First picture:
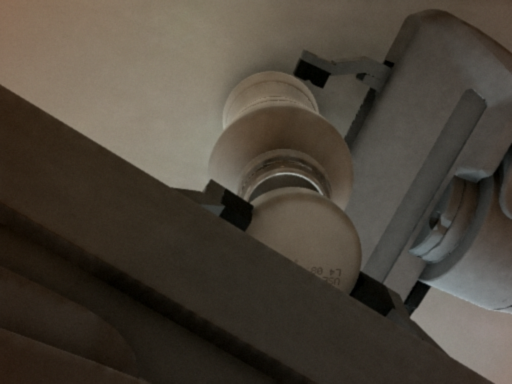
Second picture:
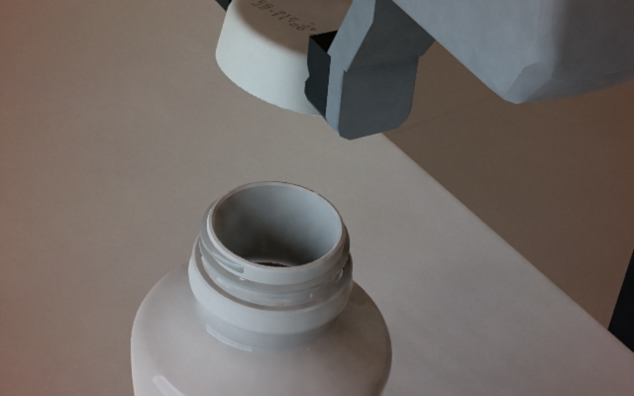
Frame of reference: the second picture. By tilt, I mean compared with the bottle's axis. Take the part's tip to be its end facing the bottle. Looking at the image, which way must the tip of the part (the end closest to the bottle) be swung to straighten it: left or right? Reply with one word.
right

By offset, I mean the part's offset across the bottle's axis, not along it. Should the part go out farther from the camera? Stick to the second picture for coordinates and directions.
No

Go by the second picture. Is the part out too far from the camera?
Yes

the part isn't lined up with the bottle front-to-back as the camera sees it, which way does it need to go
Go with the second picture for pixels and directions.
forward, toward the camera

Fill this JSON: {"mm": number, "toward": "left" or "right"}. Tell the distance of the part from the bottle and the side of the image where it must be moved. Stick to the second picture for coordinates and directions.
{"mm": 1.0, "toward": "left"}

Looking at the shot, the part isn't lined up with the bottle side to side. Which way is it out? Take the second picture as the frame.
Right

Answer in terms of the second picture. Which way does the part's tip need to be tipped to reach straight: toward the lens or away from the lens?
Away from the lens, by 10°.

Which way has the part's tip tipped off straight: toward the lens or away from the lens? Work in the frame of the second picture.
Toward the lens, by 10°.
